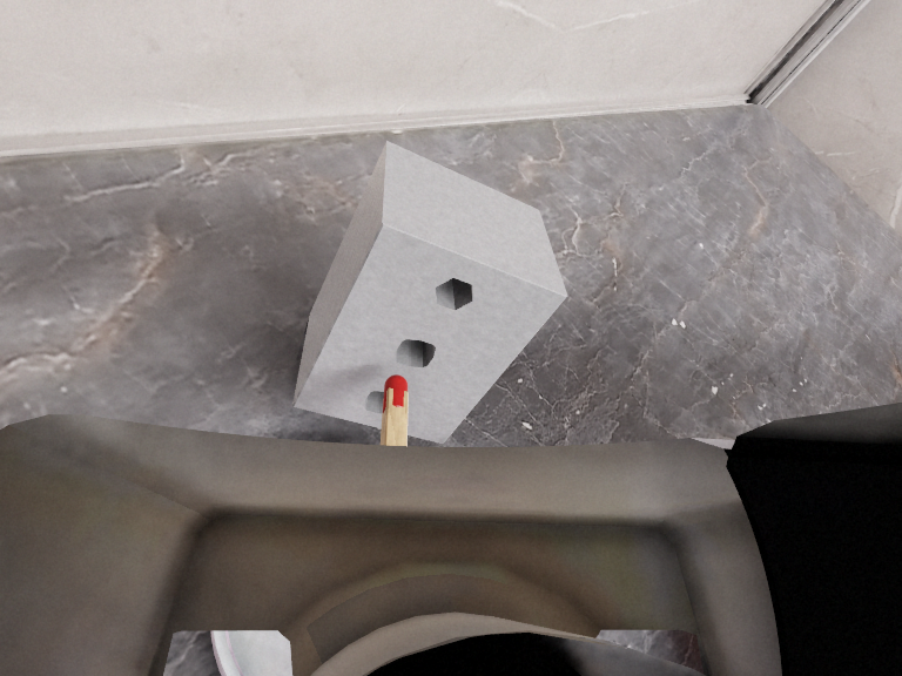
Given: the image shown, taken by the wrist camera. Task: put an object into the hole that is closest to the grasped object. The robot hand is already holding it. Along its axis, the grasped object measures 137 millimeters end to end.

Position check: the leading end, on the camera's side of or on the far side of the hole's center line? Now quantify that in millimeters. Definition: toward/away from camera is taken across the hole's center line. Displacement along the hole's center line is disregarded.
Camera's side, 0.4 mm
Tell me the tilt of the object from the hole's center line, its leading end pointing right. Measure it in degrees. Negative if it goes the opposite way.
1
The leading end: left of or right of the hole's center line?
Left
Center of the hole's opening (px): (415, 353)
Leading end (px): (396, 377)
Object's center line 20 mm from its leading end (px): (394, 430)
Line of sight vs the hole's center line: 46 degrees
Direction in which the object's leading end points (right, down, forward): [-0.04, -0.71, 0.71]
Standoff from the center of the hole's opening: 10.6 mm
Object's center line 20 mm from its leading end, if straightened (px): (395, 430)
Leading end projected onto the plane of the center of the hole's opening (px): (397, 352)
